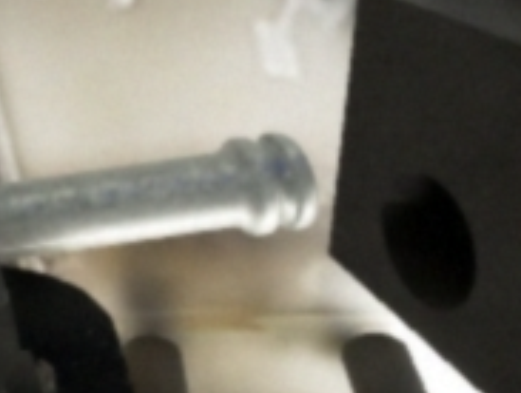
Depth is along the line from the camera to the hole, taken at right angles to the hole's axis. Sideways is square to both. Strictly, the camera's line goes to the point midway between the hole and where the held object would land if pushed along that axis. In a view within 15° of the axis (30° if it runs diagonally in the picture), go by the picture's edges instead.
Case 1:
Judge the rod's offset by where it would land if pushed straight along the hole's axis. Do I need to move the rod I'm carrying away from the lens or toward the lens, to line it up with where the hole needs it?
I need to move it toward the lens.

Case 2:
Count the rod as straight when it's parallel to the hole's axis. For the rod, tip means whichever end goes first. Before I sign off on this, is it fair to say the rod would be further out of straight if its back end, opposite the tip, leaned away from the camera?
Yes

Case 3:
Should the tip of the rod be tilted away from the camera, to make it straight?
Yes

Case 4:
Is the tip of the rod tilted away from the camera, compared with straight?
No

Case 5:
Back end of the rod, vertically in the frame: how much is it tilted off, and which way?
7.9°, down

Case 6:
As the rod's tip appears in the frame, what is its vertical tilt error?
Tip tilted up

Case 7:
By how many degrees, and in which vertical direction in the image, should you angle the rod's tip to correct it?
7.9° down

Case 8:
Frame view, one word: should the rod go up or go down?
down

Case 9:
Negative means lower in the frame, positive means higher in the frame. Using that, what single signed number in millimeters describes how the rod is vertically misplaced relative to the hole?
+8.9 mm

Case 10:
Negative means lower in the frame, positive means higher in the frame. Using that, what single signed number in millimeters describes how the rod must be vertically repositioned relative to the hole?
-8.9 mm
